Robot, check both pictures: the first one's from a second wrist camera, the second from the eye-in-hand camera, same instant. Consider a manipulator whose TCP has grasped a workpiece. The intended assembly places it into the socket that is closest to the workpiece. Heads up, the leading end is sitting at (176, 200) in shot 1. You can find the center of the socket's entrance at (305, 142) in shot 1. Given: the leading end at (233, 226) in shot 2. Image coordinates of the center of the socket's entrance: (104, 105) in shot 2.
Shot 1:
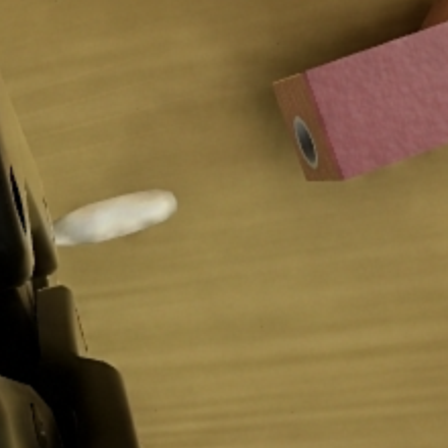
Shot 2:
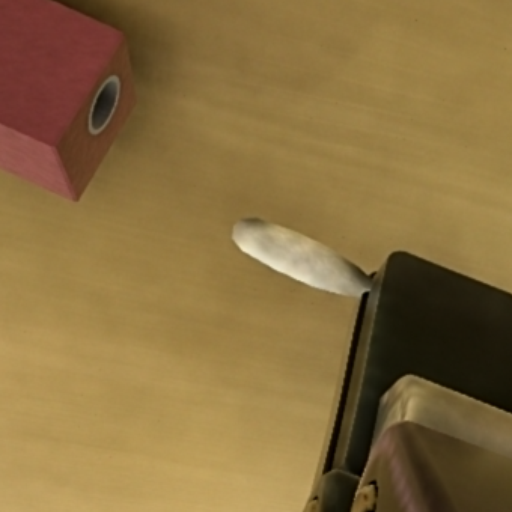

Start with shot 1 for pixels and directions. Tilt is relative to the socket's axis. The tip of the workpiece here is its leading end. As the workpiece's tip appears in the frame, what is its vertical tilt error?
Tip tilted down
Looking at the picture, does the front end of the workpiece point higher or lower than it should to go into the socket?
lower
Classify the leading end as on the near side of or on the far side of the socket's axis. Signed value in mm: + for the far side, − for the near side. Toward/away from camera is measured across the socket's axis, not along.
-9.6
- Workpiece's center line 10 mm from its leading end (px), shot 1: (116, 216)
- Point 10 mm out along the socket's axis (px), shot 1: (250, 161)
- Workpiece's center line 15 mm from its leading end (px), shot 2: (327, 270)
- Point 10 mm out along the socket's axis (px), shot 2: (165, 133)
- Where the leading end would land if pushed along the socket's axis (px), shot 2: (70, 153)
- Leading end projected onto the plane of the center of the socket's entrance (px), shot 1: (324, 147)
